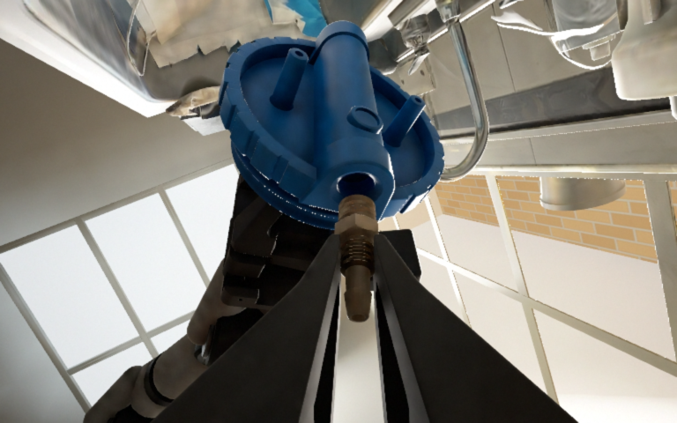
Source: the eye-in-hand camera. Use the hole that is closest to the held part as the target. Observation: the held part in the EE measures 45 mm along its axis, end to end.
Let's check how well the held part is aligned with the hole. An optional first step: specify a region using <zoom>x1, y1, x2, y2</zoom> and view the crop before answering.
<zoom>270, 130, 500, 360</zoom>
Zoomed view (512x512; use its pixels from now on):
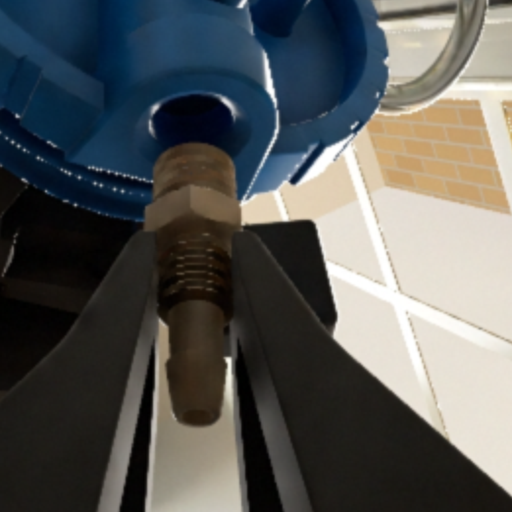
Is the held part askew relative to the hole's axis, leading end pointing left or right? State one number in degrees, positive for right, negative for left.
4
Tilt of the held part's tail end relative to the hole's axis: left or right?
left
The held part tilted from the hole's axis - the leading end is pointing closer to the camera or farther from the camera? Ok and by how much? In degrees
farther, 6 deg
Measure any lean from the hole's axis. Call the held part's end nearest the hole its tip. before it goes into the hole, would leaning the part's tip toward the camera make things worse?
no
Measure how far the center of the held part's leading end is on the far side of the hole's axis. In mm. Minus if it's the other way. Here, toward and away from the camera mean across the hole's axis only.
5.3
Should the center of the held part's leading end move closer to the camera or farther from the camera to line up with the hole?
closer
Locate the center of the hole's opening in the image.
(192, 133)
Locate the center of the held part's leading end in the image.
(194, 170)
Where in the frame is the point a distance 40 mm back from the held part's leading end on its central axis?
(196, 385)
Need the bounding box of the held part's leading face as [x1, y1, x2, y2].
[153, 139, 234, 198]
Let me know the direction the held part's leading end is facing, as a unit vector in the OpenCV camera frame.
[0.03, -0.70, 0.71]
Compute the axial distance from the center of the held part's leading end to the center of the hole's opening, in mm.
3.3 mm
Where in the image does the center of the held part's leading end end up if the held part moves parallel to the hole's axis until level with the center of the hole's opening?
(192, 155)
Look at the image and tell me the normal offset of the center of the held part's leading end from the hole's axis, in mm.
5.3 mm
